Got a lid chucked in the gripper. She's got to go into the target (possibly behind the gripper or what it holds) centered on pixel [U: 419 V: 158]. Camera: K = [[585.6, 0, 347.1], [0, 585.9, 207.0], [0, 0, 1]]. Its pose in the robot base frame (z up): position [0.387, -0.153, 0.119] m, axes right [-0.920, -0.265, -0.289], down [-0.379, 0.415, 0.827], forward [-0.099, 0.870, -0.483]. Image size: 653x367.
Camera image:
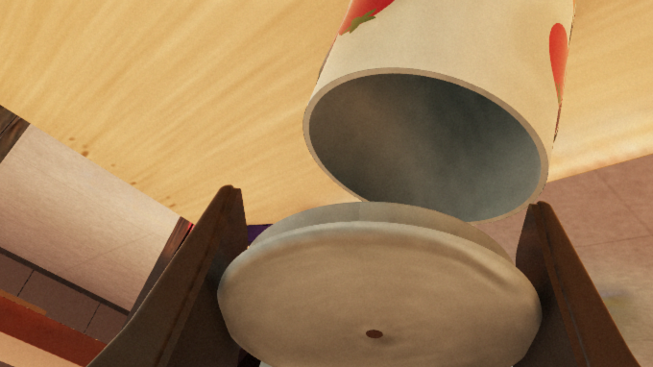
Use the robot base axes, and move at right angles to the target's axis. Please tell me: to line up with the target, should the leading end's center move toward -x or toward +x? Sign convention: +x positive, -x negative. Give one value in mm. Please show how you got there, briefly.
Move to the right ≈ 0.6 mm, along [-0.98, -0.22, 0.00]
Move away from the viewer ≈ 3.6 mm, along [-0.22, 0.98, 0.00]
x: 0.6 × -0.98 + 3.6 × -0.22 = -1.4 mm
Final answer: -1.4

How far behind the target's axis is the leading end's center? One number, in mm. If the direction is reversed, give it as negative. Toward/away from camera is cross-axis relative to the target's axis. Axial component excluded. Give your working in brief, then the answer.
Leading end at [377, 288], target at [419, 158]
Gap along the axis ≈ 27.7 mm
Pushed straight in, it lands at [419, 146]
Its miss has a component of 12.2 px toward the viewer
Scale that way ≈ 3.35 px/mm
Offset = 12.2 / 3.35 = 3.6 mm
Final answer: -3.6

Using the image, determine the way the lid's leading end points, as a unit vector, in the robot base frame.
[0.15, 0.21, -0.97]

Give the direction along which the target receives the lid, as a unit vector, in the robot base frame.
[0.00, 0.00, -1.00]

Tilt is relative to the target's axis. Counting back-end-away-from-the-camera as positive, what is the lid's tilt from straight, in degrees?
-10 degrees

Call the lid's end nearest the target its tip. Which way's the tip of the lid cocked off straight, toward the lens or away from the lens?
Away

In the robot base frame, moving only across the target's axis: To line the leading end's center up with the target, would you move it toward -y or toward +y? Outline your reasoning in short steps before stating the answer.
Move to the right ≈ 0.6 mm, along [-0.98, -0.22, 0.00]
Move away from the viewer ≈ 3.6 mm, along [-0.22, 0.98, 0.00]
y: 0.6 × -0.22 + 3.6 × 0.98 = 3.4 mm
Final answer: +y

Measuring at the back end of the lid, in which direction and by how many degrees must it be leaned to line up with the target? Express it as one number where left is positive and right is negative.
+11°

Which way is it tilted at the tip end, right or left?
left
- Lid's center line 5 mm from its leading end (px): [376, 317]
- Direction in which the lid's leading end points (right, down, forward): [0.09, -0.77, 0.63]
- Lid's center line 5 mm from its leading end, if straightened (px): [369, 318]
